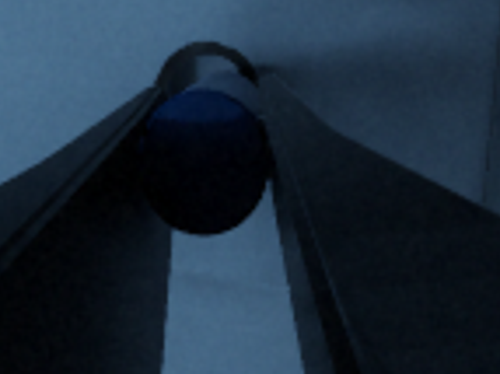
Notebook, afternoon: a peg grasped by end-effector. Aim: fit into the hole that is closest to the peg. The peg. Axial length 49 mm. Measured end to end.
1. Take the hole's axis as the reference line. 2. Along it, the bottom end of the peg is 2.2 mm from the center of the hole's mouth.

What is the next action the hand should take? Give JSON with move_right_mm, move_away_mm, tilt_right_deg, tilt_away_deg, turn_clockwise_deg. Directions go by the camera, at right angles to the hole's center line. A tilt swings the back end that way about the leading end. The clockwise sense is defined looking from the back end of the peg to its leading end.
{"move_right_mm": -3.7, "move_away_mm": -1.7, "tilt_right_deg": 3, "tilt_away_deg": 12, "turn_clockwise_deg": 0}
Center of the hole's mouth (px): [207, 98]
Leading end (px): [225, 113]
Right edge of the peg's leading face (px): [265, 119]
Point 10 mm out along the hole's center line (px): [205, 115]
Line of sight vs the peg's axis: 7°
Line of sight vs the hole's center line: 17°
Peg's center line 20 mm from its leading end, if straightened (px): [222, 155]
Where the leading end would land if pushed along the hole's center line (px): [225, 109]
